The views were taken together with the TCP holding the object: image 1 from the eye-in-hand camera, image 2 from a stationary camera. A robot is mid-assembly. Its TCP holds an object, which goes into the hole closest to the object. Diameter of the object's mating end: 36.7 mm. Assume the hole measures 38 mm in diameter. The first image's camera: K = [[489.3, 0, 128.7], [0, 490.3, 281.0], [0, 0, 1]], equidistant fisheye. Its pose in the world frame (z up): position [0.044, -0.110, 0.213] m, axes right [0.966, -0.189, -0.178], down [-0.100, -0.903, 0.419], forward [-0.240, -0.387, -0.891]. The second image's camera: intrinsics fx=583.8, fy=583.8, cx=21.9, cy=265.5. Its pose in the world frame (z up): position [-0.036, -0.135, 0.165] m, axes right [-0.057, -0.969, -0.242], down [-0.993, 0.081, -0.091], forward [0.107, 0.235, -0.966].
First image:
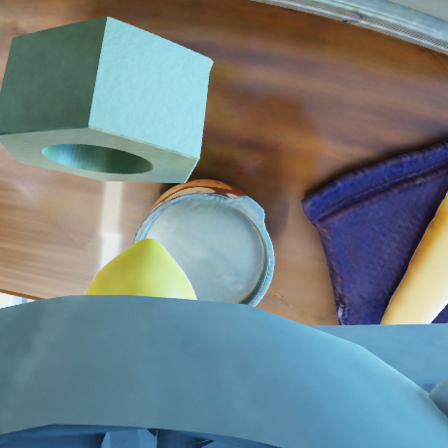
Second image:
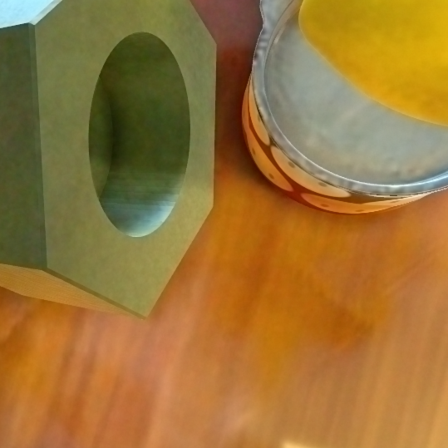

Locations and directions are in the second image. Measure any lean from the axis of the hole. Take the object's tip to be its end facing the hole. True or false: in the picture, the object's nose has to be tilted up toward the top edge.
True
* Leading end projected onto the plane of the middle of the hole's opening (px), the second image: [171, 38]
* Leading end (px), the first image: [150, 238]
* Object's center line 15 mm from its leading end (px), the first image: [144, 283]
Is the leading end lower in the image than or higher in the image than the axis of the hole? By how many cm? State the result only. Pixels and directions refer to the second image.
Higher, 1.81 cm
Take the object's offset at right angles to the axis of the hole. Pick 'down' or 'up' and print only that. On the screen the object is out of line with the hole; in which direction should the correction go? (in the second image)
down
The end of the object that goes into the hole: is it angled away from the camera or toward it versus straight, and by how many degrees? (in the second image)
Away from the camera, 4°
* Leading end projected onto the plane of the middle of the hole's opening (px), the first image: [159, 168]
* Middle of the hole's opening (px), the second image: [145, 137]
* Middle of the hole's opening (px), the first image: [97, 160]
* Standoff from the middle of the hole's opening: 2.39 cm
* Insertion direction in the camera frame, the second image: [-0.75, -0.12, 0.65]
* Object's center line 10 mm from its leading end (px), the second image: [366, 6]
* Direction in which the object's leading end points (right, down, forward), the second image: [-0.71, -0.10, 0.70]
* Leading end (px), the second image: [300, 19]
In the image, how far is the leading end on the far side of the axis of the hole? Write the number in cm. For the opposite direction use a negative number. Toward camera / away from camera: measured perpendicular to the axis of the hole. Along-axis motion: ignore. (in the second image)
1.08
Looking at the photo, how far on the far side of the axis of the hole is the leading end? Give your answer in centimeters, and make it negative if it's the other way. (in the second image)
1.08
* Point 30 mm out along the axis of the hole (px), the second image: [314, 133]
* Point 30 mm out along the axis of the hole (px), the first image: [84, 248]
